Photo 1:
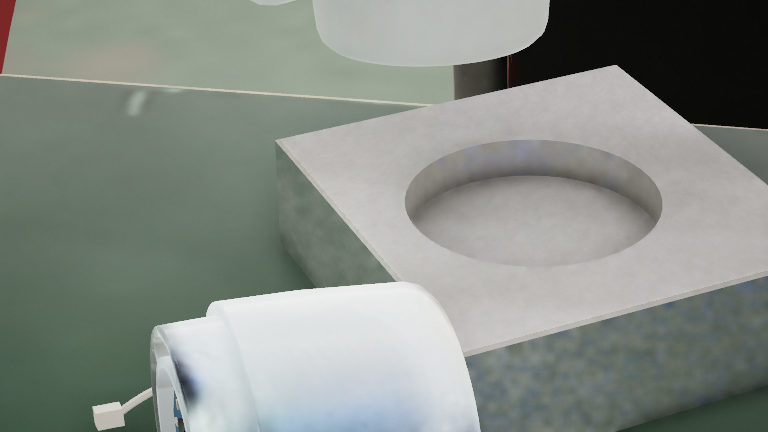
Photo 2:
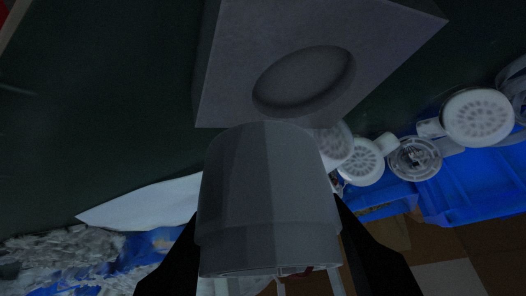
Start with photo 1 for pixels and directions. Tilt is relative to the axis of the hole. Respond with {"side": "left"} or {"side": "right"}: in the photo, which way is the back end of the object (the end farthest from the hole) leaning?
{"side": "left"}
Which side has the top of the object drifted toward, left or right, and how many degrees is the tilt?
Left, 2°
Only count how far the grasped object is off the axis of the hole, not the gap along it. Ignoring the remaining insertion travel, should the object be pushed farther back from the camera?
No.
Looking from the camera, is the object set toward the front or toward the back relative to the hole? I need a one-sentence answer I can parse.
It is set toward the back.
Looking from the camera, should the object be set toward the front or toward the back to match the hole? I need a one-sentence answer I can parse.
It should be set toward the front.
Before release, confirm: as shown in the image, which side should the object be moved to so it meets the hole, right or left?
Right
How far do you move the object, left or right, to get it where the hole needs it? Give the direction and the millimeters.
23.8 mm right
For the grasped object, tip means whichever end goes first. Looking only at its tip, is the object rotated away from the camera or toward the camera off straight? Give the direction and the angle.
Toward the camera, 10°
